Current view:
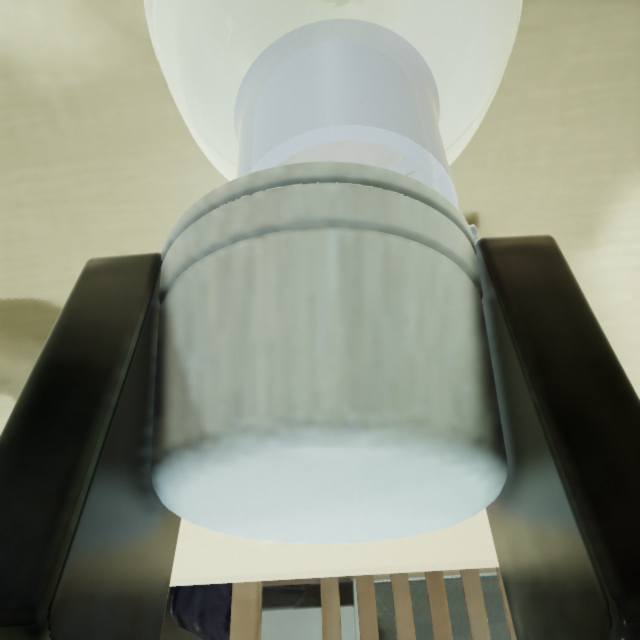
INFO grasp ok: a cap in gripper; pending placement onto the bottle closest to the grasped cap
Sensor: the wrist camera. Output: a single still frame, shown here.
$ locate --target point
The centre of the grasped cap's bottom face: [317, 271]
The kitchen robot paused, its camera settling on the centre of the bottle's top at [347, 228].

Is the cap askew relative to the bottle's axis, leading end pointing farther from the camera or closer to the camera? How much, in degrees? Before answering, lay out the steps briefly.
Leading end at [317, 271]
20 mm back along its center line: [322, 459]
If it were straight, that would be at [319, 436]
The difference has a component of 28.7 px farther from the camera
At about 6.72 px/mm, that's 28.7 / 6.72 = 4.3 mm
Its rear end leans asin(4.3 / 20) = 12° that way, so its leading end points closer to the camera
=> Closer, 12°
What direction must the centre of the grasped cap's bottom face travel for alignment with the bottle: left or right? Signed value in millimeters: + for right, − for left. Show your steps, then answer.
Leading end at [317, 271], bottle at [347, 228]
Gap along the axis ≈ 7.5 mm
Pushed straight on, it lands at [316, 226]
Its miss has a component of 30.2 px left
Scale that way ≈ 9.04 px/mm
Offset = 30.2 / 9.04 = 3.3 mm
=> +3.3
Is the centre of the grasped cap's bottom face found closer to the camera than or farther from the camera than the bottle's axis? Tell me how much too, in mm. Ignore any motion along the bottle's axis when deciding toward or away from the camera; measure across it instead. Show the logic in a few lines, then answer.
Leading end at [317, 271], bottle at [347, 228]
Gap along the axis ≈ 7.5 mm
Pushed straight on, it lands at [316, 226]
Its miss has a component of 2.9 px closer to the camera
Scale that way ≈ 7.27 px/mm
Offset = 2.9 / 7.27 = 0.4 mm
=> Closer, 0.4 mm
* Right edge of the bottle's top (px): [461, 223]
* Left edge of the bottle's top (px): [234, 233]
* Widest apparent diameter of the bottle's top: 226 px
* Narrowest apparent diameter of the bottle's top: 182 px
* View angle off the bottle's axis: 37°
